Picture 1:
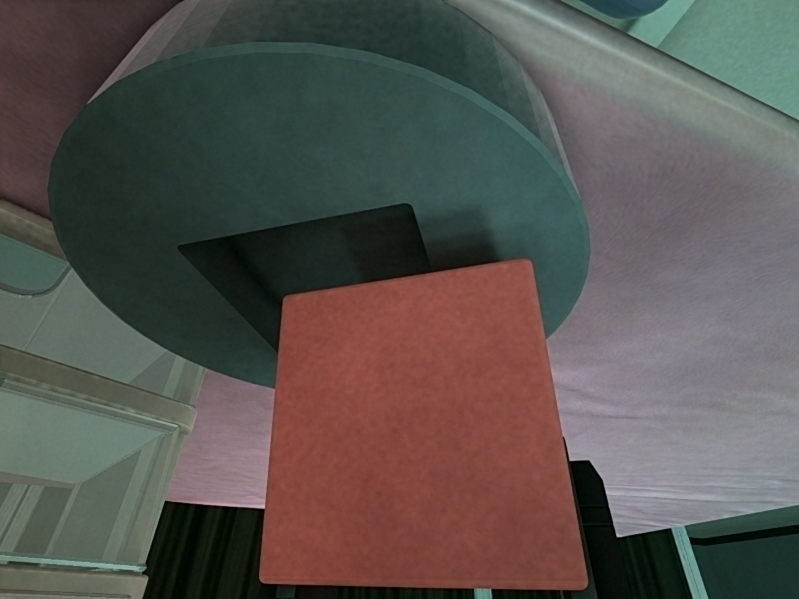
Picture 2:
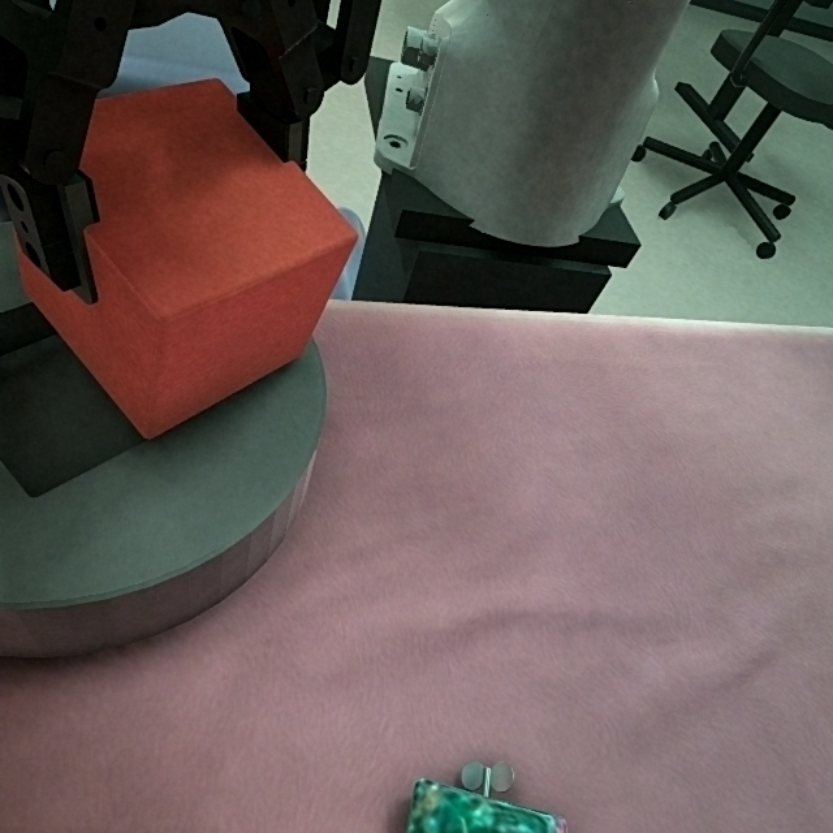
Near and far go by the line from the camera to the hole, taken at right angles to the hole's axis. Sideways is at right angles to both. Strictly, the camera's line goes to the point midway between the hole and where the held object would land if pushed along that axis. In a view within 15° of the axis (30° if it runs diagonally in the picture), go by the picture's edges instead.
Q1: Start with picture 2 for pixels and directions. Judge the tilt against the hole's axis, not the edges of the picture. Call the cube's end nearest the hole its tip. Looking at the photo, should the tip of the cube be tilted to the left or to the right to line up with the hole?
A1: To the right.
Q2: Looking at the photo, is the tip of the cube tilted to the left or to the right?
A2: To the left.
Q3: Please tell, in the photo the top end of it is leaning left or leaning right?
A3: right
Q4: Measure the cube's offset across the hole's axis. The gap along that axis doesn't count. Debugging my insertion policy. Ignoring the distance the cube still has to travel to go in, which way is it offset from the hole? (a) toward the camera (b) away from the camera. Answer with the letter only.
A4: b
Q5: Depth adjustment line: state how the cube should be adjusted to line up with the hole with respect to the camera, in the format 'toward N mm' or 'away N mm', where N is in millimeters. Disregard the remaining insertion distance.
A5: toward 9.9 mm
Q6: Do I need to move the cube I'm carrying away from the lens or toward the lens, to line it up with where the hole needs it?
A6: I need to move it toward the lens.
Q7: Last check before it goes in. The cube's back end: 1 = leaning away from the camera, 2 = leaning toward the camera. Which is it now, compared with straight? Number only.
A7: 2
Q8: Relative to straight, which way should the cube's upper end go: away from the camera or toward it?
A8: Its upper end should go away from the camera.
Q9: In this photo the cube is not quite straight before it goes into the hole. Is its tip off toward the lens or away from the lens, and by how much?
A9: Away from the lens, 10.9°
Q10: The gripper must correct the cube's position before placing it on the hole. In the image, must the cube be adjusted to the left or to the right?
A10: To the left
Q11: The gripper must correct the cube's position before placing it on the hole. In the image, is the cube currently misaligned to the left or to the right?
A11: To the right
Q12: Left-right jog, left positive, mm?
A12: 31.3 mm
